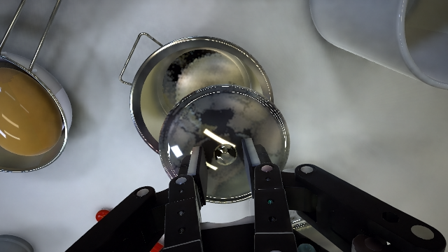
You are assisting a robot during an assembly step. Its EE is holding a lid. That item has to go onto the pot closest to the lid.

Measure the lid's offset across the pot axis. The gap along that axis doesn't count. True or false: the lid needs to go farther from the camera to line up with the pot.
False
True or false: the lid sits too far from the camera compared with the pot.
True
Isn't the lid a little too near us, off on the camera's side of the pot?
No
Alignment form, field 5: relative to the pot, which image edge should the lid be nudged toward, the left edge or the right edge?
Left edge
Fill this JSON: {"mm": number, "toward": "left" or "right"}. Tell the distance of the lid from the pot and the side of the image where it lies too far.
{"mm": 14.0, "toward": "right"}
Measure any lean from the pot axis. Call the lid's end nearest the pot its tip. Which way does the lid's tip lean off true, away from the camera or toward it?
Away
